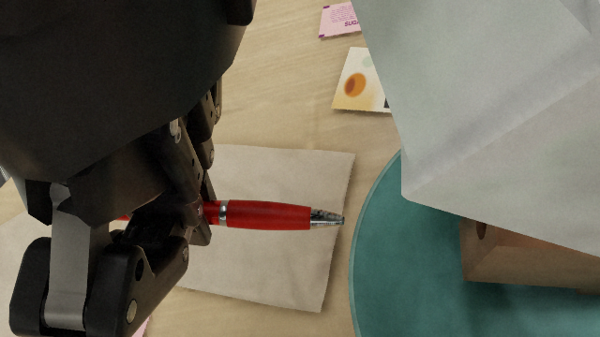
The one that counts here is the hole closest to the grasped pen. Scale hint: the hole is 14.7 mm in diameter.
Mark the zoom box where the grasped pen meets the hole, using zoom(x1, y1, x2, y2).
zoom(230, 17, 550, 337)
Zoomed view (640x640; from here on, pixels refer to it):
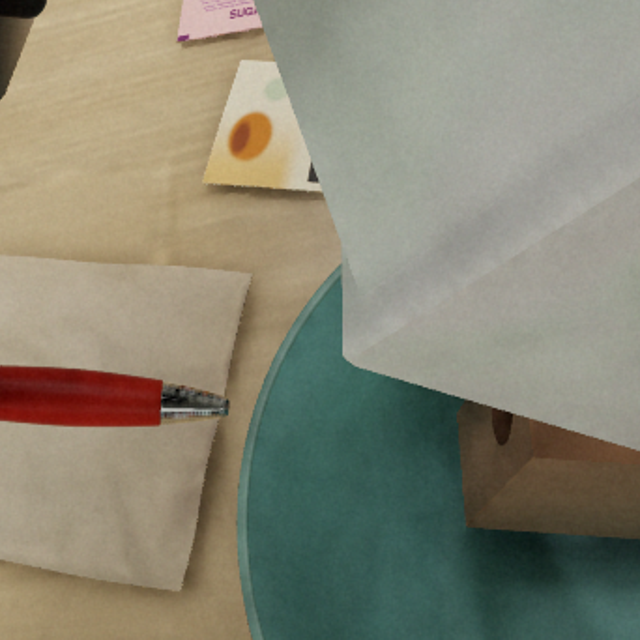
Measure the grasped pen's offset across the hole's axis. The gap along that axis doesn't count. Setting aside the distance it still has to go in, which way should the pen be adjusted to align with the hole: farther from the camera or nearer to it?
Nearer
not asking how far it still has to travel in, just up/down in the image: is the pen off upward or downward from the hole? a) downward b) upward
a
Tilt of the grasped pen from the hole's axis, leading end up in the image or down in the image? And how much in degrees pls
0 deg
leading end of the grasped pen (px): [229, 407]
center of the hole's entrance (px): [501, 410]
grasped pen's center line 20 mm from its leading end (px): [139, 401]
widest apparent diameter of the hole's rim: 70 px
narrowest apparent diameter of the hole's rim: 21 px
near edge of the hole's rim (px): [512, 410]
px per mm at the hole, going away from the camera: 1.4
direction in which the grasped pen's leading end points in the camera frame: [1.00, 0.05, -0.07]
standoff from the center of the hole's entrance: 57.0 mm
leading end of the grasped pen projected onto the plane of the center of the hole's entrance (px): [493, 422]
